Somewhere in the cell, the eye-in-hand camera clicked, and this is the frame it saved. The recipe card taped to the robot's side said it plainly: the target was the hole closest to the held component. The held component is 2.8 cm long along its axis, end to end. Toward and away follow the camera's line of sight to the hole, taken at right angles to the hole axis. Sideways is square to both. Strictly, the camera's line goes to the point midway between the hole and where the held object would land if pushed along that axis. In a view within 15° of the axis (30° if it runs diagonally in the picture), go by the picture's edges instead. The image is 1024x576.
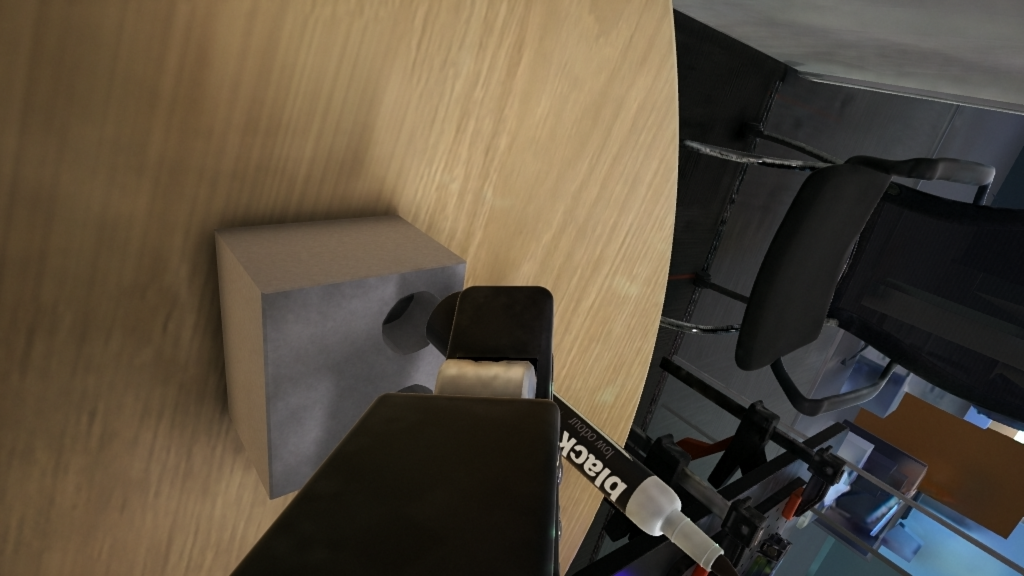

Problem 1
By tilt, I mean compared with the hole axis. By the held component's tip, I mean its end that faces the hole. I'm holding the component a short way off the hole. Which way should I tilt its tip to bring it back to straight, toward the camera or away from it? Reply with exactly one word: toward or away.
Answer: away

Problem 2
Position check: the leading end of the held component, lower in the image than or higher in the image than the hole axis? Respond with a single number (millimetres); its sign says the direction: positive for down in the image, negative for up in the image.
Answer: -7.2

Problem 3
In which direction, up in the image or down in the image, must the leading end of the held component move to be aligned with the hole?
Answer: Down
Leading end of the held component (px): (449, 317)
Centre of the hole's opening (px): (414, 323)
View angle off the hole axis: 42°
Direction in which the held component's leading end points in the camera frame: [-0.70, -0.49, 0.52]
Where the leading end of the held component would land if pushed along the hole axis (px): (430, 301)
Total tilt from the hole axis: 11°
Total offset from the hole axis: 7.2 mm
